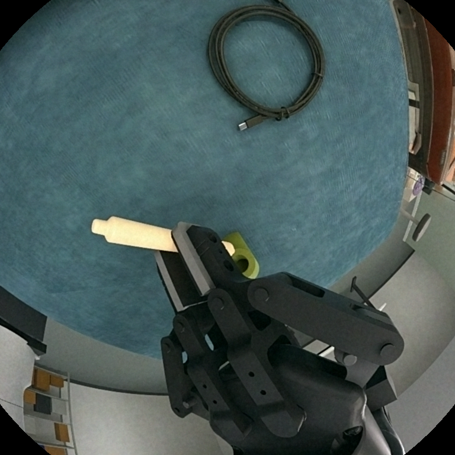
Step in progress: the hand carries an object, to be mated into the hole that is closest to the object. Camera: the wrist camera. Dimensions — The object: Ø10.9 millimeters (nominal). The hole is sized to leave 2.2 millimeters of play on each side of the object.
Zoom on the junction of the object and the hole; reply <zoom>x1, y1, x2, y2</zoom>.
<zoom>180, 200, 280, 300</zoom>
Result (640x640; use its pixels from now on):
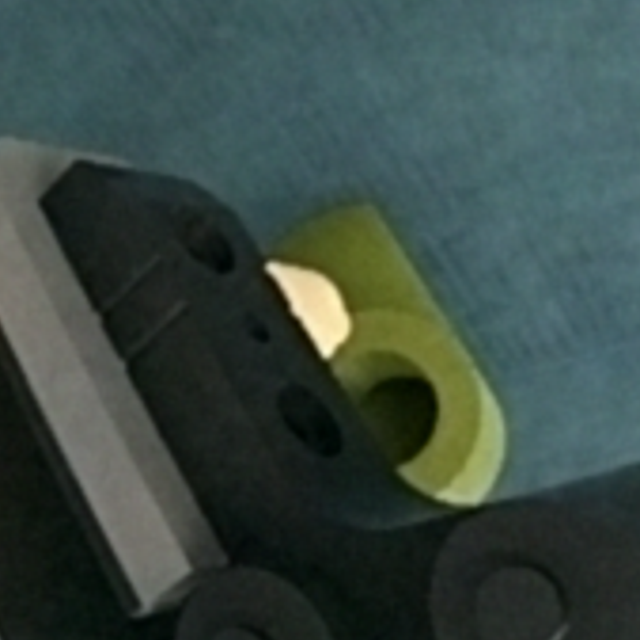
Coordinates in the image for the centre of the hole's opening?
(378, 410)
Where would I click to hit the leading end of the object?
(336, 325)
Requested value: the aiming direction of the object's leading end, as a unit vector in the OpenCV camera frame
[0.58, 0.18, 0.79]
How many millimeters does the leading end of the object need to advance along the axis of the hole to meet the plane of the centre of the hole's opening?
Hard to tell when looking along the axis: about 11 to 28 mm. A look from the side would settle it.
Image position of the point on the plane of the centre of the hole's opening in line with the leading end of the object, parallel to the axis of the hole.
(363, 351)
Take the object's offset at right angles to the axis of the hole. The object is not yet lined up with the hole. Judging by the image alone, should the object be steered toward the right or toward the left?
Toward the right
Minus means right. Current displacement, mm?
2 mm
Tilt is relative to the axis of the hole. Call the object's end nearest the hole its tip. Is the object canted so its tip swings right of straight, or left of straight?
Right
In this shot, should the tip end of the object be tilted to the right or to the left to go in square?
It should be tilted to the left.
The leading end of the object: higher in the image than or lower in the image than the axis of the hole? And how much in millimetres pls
Higher, 8 mm
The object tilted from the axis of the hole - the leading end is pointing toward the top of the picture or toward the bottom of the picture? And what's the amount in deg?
Unclear from this view: probably between 13 deg up and 15 deg down. A closer look or another angle would help.
